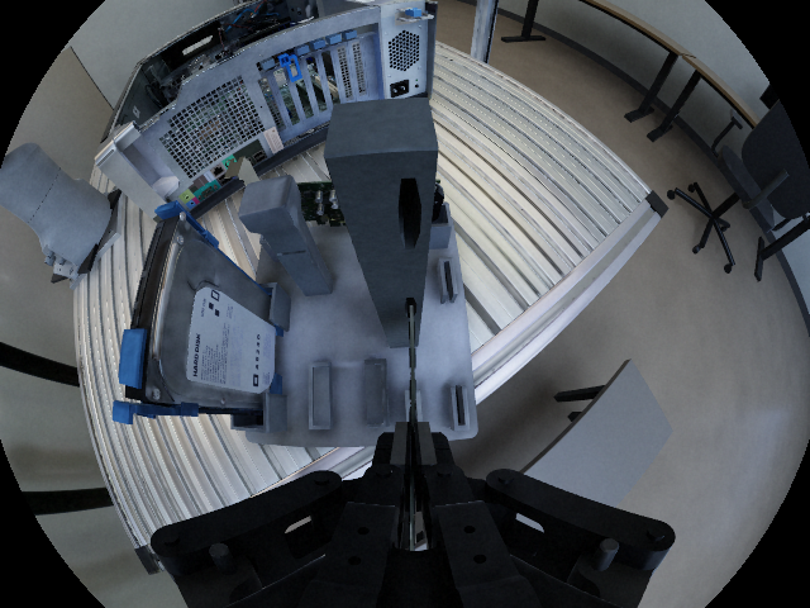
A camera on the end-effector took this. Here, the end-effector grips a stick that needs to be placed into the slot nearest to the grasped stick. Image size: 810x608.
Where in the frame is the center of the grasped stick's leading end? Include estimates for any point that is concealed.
[411, 313]

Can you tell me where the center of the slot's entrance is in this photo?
[410, 308]

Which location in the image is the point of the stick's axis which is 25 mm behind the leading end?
[411, 363]

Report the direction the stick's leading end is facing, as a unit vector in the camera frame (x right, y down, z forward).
[0.00, -0.95, 0.30]

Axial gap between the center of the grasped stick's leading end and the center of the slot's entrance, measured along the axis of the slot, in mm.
3.8 mm

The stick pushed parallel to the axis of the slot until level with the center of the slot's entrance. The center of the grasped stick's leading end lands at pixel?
[410, 306]

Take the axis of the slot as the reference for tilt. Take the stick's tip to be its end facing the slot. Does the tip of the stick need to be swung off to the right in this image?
No.

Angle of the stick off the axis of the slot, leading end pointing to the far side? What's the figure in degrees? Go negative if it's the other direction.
-1.9

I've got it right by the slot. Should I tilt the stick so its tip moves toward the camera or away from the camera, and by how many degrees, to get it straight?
Tip away from the camera, 1.9°

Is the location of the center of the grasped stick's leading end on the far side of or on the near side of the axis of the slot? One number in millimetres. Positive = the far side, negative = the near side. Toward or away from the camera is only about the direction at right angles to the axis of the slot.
-3.0

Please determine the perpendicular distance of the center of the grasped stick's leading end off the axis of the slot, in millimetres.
3.0
